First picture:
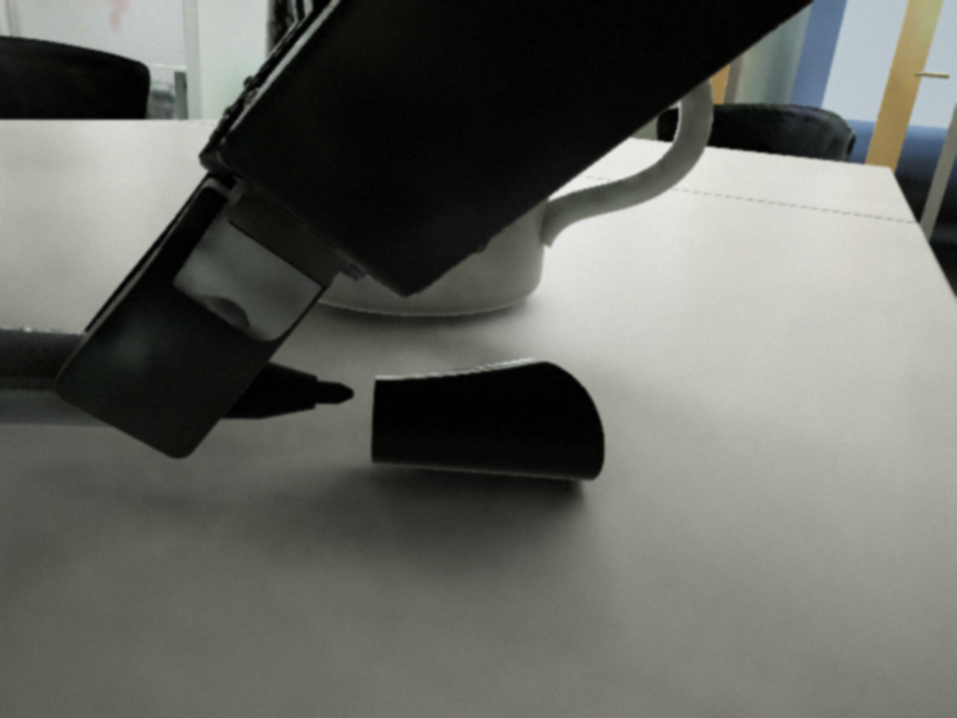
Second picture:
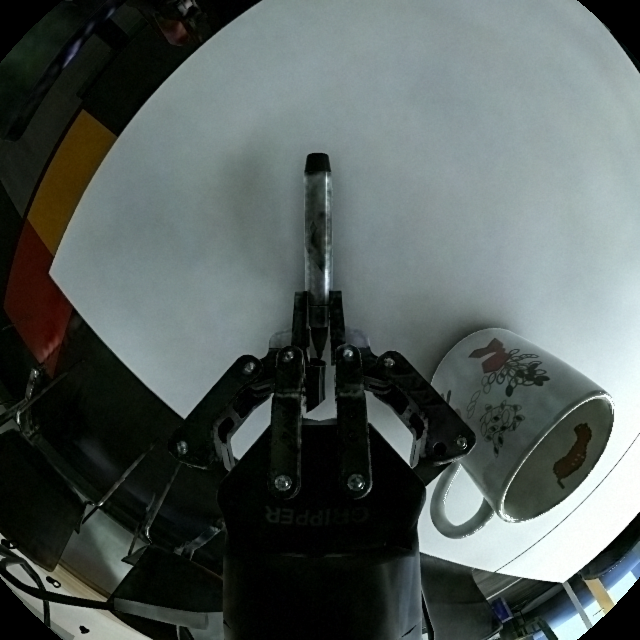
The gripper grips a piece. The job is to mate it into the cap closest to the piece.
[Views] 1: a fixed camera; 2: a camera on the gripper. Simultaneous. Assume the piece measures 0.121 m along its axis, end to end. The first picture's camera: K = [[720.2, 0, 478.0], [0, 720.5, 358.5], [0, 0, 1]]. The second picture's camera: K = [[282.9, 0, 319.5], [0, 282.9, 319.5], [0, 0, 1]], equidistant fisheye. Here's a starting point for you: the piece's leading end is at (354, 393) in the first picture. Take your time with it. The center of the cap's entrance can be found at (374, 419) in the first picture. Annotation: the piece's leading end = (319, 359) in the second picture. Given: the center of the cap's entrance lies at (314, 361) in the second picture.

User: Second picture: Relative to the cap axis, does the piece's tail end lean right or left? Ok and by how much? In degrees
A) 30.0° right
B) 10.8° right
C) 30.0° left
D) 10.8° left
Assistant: D
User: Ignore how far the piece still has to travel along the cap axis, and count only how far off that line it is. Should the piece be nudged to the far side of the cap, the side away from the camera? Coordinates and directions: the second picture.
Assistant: Yes
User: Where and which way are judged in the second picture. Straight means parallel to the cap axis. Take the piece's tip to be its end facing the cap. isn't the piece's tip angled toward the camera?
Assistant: no
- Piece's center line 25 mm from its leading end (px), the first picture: (204, 385)
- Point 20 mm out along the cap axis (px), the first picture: (258, 416)
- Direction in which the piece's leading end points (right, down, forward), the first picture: [0.95, 0.07, 0.31]
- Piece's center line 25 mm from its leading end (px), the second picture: (319, 321)
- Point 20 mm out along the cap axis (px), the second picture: (320, 332)
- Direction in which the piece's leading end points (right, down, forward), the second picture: [0.01, 0.95, 0.32]
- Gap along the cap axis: 0.4 cm
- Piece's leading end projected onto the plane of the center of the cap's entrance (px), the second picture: (318, 364)
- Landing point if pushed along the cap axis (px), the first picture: (375, 394)
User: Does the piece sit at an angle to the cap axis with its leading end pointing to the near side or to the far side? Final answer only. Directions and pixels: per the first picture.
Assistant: Far side
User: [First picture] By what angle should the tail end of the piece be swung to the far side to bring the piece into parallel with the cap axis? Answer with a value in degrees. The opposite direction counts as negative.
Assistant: 12.7
